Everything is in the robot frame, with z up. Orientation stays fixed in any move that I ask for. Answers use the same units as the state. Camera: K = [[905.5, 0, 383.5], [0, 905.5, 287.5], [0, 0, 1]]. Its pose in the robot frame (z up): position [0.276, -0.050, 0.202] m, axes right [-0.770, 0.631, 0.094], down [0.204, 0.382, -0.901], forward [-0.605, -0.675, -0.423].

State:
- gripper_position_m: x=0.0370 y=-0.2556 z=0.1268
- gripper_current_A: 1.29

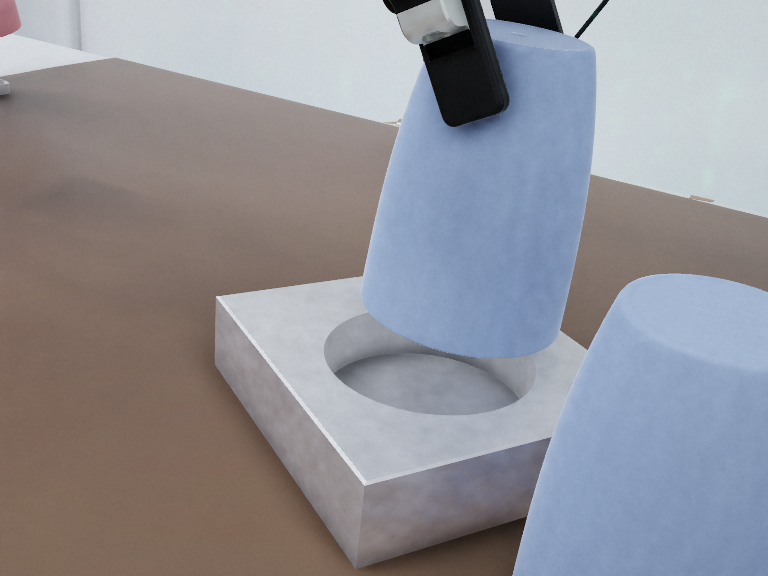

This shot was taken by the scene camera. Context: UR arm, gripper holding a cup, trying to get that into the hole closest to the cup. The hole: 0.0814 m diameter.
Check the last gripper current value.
1.29 A
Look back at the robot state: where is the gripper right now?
x=0.0370 y=-0.2556 z=0.1268
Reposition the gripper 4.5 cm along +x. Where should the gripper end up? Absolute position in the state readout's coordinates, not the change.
x=0.0820 y=-0.2556 z=0.1268
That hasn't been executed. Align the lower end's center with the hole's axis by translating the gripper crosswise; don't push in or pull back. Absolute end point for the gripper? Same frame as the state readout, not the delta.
x=0.0517 y=-0.2536 z=0.1268
